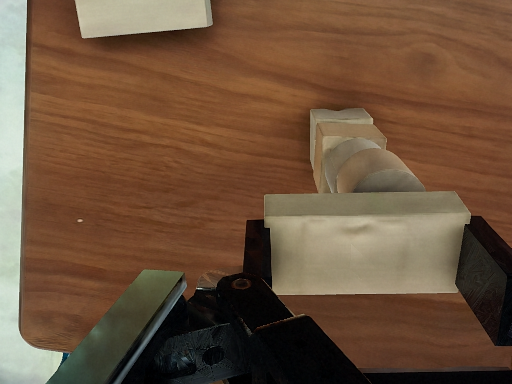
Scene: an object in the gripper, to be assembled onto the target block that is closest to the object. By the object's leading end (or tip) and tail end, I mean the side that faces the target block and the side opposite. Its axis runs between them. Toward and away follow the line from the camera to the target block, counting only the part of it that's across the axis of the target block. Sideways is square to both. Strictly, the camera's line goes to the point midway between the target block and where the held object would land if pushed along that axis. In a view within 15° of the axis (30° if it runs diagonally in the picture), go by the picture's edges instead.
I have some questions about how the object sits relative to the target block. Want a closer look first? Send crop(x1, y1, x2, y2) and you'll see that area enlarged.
crop(190, 70, 480, 360)
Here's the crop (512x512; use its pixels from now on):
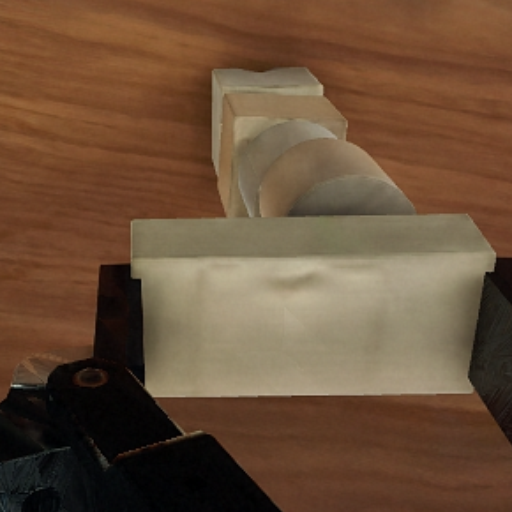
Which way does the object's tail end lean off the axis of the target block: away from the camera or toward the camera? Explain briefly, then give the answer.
Leading end at (294, 284)
10 mm back along its center line: (303, 312)
If it were straight, that would be at (304, 306)
The difference has a component of 5.3 px away from the camera
At about 5.18 px/mm, that's 5.3 / 5.18 = 1.0 mm
Its tail end leans asin(1.0 / 10) = 6° that way, so its leading end points toward the camera
=> away
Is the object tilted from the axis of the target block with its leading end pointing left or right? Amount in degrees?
4 degrees right
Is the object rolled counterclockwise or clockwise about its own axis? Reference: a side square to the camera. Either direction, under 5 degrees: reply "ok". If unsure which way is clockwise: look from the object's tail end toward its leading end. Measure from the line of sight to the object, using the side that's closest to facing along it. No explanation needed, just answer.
clockwise
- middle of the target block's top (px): (349, 245)
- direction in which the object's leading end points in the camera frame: [0.02, -0.44, 0.90]
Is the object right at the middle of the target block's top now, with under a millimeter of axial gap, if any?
no
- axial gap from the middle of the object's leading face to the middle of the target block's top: 14.1 mm
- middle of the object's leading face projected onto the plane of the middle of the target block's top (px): (282, 256)
